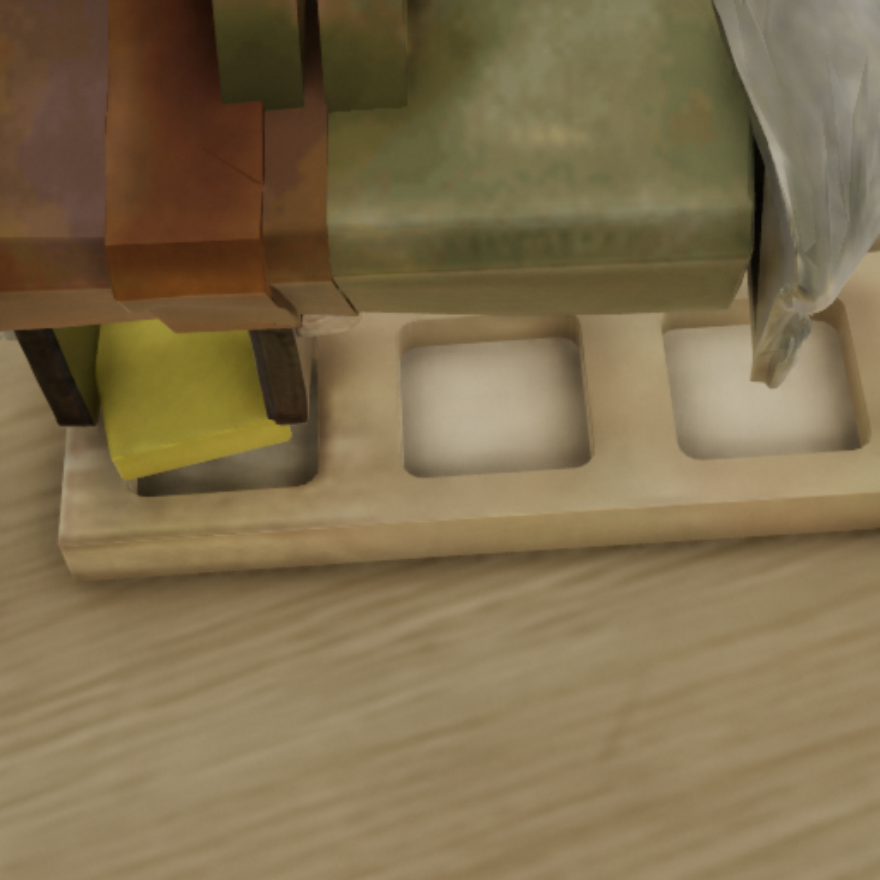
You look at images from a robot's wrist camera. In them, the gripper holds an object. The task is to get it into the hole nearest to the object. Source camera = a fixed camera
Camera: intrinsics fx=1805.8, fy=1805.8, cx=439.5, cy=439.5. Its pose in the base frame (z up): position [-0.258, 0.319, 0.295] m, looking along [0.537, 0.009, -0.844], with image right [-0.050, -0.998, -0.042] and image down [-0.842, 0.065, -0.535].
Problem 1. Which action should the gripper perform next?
Swing the object's upper end 3° right and 8° to the far side, pivoting on its bottom. Twist it 11° clockwise, as seen from its upper end. Shift the object 4.6 mm right and 1.7 mm to the near side. Then guide it straight in.
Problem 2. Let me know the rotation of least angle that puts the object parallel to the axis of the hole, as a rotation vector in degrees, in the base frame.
[1, 8, 0]
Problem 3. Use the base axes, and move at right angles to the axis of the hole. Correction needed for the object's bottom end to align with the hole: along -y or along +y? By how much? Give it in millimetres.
-y, 4.8 mm
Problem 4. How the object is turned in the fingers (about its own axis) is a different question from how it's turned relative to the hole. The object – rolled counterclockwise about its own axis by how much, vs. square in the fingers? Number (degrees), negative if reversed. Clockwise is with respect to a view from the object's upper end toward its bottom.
+14
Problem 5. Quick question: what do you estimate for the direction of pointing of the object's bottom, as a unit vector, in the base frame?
[0.15, -0.02, -0.99]
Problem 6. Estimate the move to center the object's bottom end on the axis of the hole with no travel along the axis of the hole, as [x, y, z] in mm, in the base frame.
[-0.6, -4.8, 0.0]
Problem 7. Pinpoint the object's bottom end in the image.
[193, 392]
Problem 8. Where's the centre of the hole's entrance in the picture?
[223, 409]
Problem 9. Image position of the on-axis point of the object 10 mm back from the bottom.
[183, 368]
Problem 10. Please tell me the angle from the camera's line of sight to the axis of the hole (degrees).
35°
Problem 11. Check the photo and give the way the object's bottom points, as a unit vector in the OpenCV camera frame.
[0.05, 0.40, 0.91]
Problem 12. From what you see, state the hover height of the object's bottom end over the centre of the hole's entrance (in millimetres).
5.6 mm
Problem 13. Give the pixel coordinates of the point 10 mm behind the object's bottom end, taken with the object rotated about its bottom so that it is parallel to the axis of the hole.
[184, 361]
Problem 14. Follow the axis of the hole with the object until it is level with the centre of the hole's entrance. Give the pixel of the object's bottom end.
[198, 408]
